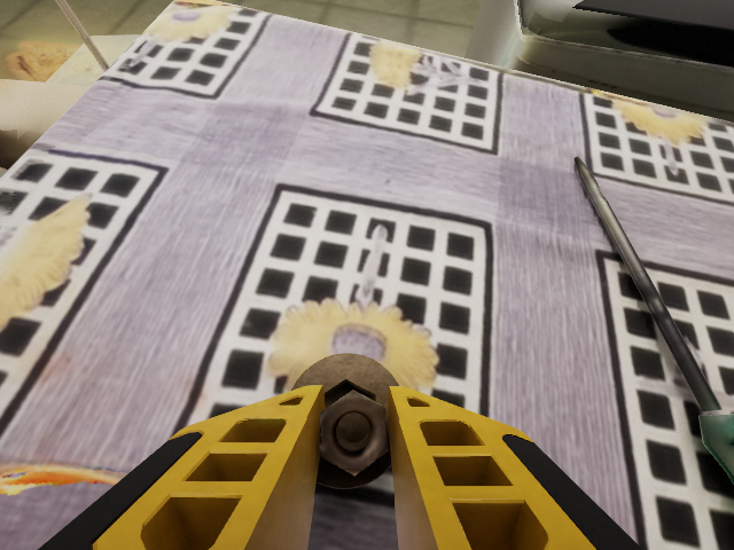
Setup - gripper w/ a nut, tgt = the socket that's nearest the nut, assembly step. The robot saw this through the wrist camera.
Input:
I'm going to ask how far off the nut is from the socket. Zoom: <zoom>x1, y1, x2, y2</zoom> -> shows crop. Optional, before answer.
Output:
<zoom>270, 340, 440, 510</zoom>
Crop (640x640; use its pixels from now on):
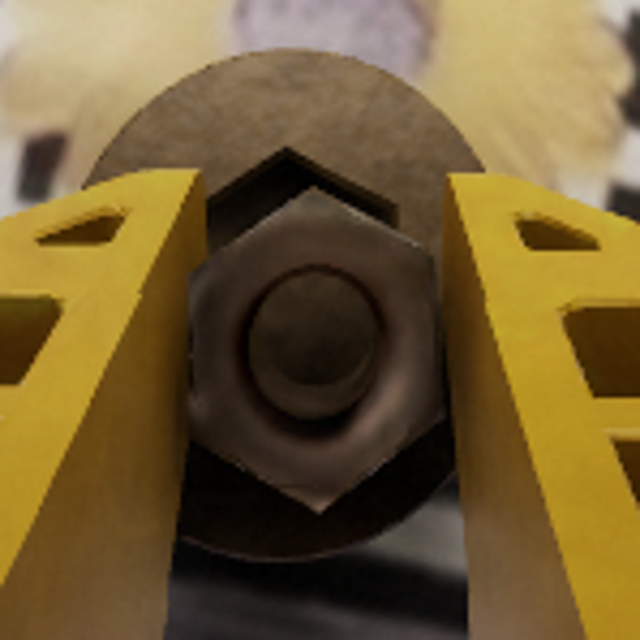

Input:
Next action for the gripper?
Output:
Swing the nut's top 2° right and 7° up in the image, pivoting on its leading end. Move the nut 2.5 mm left and 3.0 mm up in the image. Then push it straight in.
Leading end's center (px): (317, 322)
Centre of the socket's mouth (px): (288, 282)
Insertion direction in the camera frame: [-0.06, 0.43, 0.90]

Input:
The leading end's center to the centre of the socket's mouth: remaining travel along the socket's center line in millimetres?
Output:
Unclear from nearly end-on: about 0 to 11 mm. A side view would help.
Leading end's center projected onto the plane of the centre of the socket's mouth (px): (316, 321)
